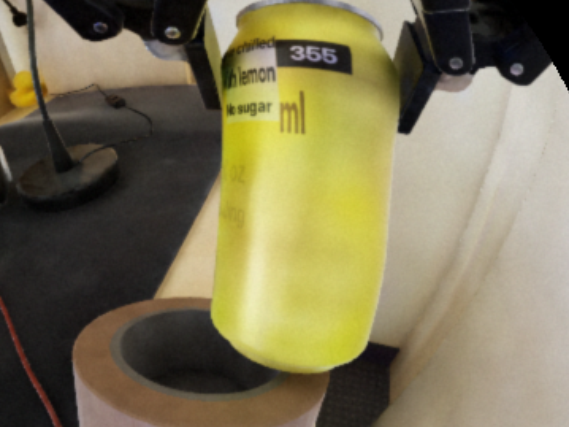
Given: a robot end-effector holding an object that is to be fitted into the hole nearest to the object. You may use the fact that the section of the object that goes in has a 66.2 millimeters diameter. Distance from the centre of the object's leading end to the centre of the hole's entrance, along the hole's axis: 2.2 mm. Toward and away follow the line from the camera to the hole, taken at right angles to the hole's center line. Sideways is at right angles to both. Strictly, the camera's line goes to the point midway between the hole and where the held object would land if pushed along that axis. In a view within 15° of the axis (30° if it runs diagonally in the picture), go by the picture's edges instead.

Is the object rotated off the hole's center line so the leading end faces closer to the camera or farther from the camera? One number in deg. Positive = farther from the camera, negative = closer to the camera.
-1

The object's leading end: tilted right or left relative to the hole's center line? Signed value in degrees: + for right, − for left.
-1

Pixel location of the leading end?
(285, 340)

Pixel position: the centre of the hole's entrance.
(203, 343)

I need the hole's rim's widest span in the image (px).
166 px

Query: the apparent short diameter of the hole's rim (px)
83 px

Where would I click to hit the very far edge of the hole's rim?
(215, 311)

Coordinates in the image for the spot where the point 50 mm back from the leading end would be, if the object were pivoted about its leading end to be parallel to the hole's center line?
(303, 217)

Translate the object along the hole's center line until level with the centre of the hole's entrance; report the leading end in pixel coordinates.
(284, 345)
